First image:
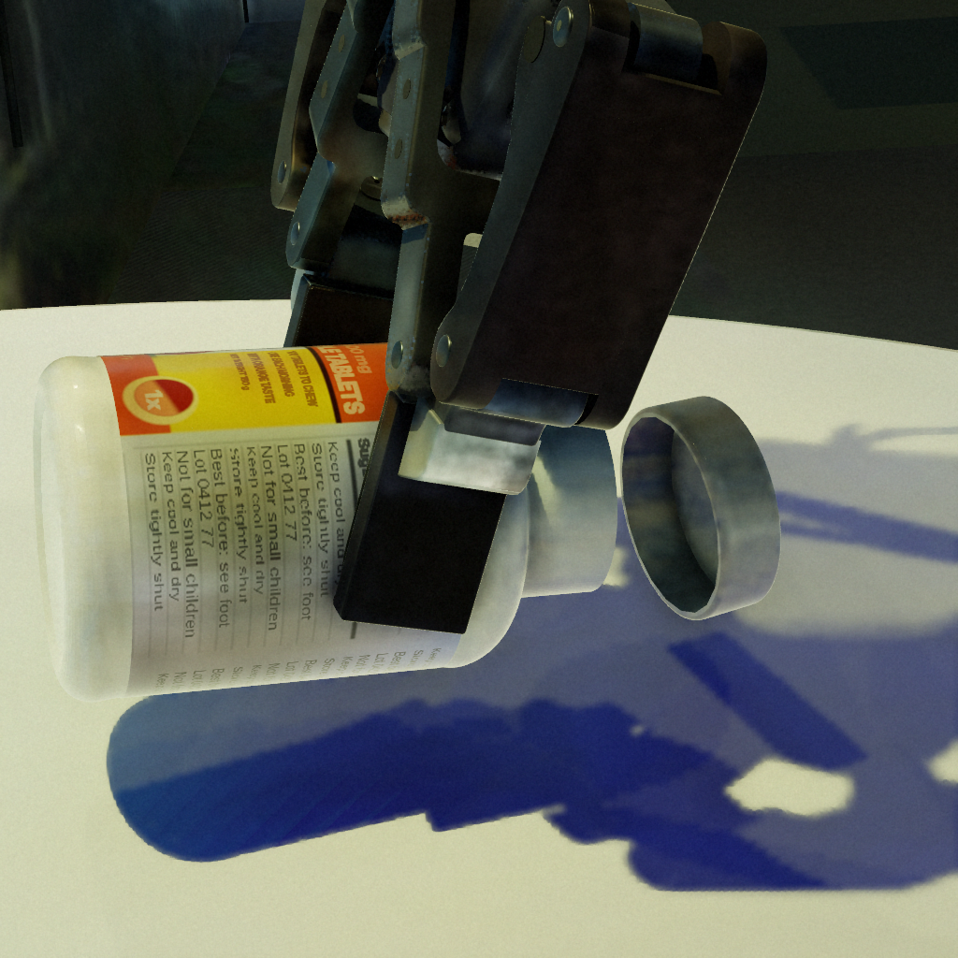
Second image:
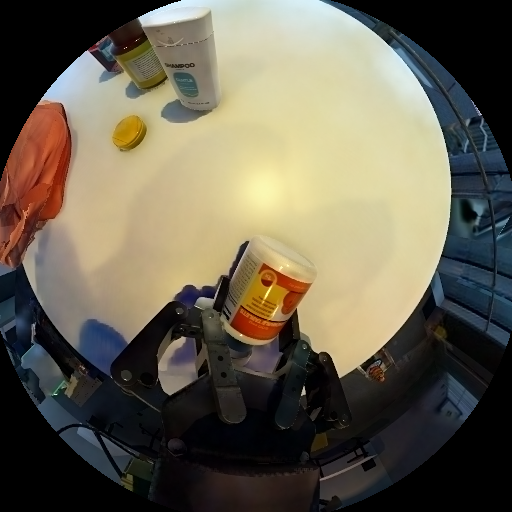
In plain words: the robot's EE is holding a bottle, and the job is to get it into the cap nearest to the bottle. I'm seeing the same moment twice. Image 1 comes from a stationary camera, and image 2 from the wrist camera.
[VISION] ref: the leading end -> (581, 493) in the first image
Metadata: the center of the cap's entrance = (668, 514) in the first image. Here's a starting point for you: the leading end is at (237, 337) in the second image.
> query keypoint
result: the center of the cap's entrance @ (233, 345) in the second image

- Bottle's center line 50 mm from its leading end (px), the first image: (304, 512)
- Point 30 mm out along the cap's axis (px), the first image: (518, 552)
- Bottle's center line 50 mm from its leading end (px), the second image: (261, 296)
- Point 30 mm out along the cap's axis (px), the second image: (242, 322)
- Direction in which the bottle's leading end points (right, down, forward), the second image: [-0.44, 0.86, 0.26]
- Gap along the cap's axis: 18 mm
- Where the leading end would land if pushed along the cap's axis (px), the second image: (231, 351)
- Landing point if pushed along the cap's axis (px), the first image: (672, 471)
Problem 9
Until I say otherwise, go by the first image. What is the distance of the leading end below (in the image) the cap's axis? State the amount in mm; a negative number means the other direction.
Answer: -7
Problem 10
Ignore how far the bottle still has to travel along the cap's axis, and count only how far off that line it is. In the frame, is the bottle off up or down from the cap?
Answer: up
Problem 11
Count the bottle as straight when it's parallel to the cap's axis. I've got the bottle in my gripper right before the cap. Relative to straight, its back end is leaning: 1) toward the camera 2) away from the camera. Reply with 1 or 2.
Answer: 2
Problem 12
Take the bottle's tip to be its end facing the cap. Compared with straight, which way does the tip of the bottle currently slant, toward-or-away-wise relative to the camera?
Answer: Toward the camera
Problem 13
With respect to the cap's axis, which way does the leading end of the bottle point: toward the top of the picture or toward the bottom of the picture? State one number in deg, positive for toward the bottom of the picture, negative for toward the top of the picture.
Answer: 9
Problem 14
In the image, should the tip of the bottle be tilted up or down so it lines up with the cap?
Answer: up
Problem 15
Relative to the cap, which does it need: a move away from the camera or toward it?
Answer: away
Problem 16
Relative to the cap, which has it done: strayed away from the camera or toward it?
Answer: toward
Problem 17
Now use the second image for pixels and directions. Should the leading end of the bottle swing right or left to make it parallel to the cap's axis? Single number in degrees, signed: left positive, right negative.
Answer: -8
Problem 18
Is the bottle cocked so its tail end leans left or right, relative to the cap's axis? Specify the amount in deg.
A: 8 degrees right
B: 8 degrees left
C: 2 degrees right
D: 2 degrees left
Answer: A
